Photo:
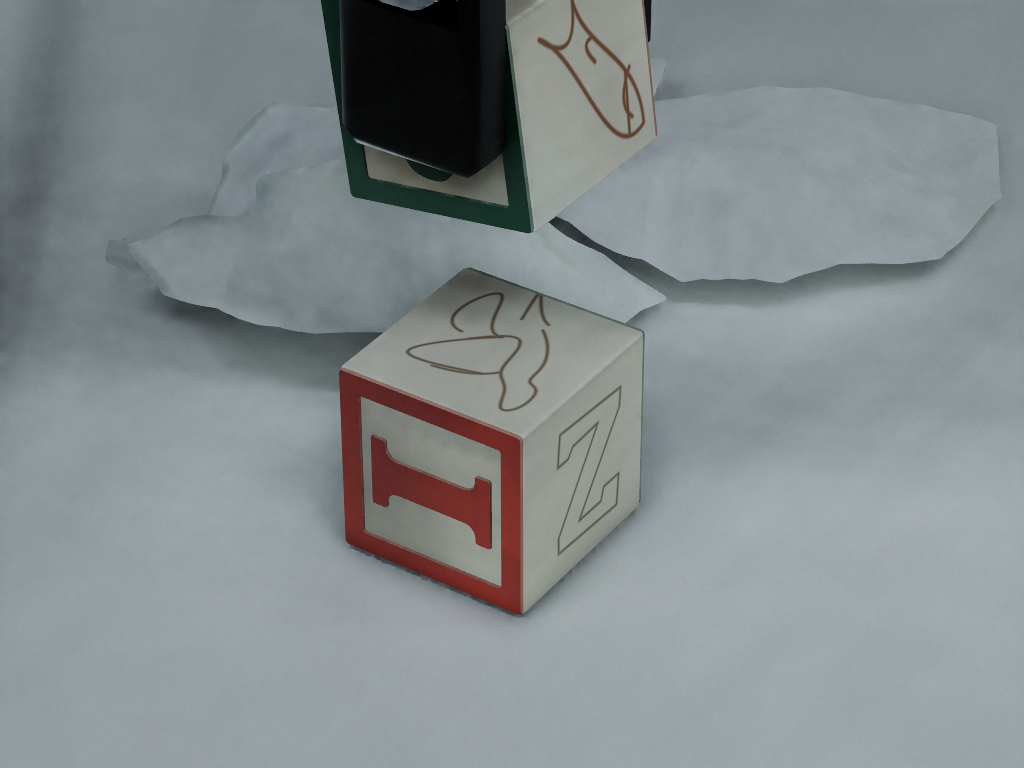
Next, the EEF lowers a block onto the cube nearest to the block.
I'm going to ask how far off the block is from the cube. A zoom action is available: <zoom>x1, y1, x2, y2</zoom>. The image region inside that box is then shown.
<zoom>200, 50, 800, 650</zoom>
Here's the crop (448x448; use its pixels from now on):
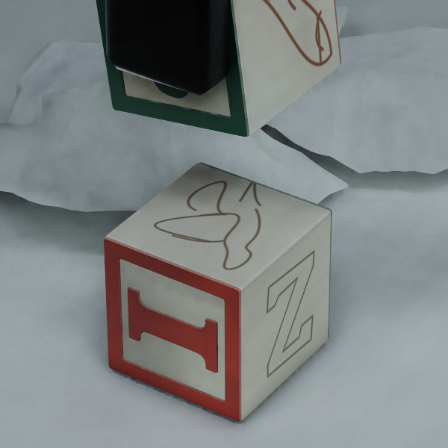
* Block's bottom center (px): (228, 87)
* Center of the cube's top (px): (218, 222)
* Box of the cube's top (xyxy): [101, 159, 334, 290]
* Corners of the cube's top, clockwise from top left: (101, 236), (198, 159), (334, 208), (240, 290)
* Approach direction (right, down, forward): [0.00, 0.82, 0.57]
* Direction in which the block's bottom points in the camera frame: [0.11, 0.86, 0.49]
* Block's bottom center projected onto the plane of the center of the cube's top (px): (228, 188)
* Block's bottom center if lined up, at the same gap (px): (217, 120)
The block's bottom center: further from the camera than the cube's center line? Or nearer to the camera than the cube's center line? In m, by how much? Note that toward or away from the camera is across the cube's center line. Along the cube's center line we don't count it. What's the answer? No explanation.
0.0112 m further
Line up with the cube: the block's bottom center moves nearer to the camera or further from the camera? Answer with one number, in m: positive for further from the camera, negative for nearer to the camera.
-0.0112
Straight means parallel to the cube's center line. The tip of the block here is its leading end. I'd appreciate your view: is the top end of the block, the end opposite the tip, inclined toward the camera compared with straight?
No
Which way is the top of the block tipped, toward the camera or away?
away
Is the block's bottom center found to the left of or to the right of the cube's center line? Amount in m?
0.0018 m right
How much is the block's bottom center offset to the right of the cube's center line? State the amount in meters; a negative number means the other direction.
0.0018
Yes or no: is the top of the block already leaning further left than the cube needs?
yes
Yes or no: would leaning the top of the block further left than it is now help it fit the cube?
no
